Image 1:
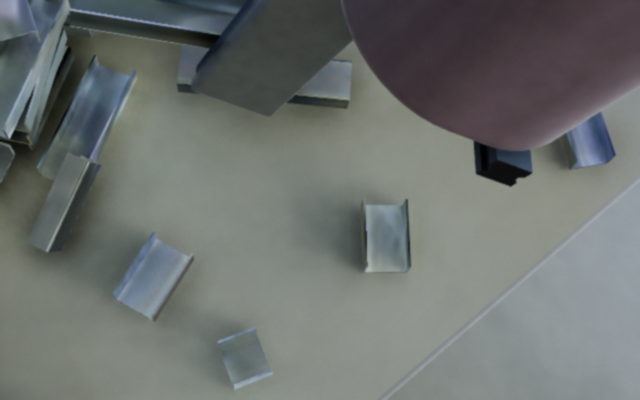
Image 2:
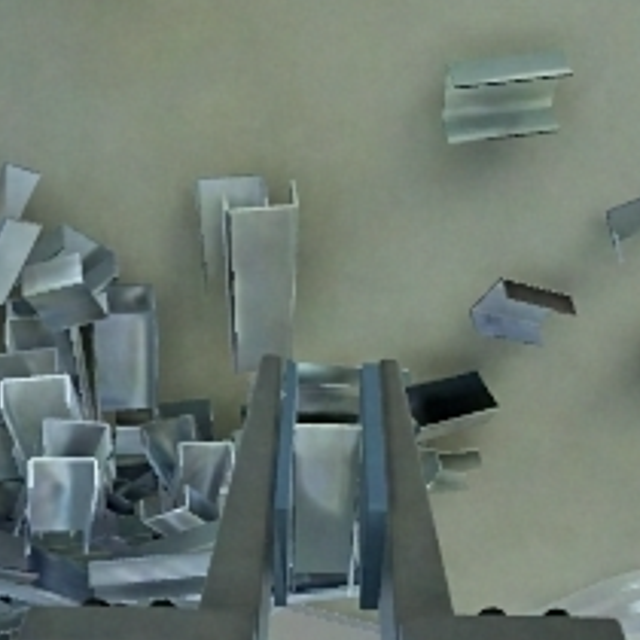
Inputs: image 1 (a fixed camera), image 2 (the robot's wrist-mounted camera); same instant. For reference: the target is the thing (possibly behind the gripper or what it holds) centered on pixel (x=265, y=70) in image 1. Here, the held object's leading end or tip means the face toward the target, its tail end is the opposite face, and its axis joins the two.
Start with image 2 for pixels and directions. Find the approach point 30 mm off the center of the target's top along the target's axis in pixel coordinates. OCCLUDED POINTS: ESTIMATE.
(283, 433)
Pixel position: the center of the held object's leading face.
(325, 504)
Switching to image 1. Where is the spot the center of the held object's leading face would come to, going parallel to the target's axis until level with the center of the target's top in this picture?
(186, 87)
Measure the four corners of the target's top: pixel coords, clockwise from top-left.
(181, 41), (352, 59), (350, 99), (176, 82)
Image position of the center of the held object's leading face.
(180, 24)
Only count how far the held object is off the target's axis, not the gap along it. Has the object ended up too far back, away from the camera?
No
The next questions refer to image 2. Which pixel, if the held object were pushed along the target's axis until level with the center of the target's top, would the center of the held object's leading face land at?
(300, 359)
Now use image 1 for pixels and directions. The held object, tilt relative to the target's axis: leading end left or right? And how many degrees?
Left, 8°
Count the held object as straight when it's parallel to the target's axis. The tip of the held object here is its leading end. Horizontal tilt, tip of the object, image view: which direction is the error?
Left
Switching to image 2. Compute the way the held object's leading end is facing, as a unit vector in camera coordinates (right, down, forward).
[-0.01, -0.80, 0.60]
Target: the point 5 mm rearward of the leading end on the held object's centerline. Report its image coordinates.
(324, 526)
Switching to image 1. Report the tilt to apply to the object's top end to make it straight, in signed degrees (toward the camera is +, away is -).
+9°
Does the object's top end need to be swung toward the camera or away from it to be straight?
The top end needs to be swung toward the camera.
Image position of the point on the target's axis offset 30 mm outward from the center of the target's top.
(269, 15)
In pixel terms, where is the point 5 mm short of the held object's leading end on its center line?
(182, 11)
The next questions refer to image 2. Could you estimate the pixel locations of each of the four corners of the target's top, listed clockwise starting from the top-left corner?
(223, 211), (299, 206), (293, 369), (233, 374)
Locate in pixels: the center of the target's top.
(262, 299)
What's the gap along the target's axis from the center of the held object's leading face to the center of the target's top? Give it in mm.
34 mm
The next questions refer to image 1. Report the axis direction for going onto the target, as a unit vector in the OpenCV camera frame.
[-0.09, 0.33, 0.94]
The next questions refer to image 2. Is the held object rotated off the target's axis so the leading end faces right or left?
Right
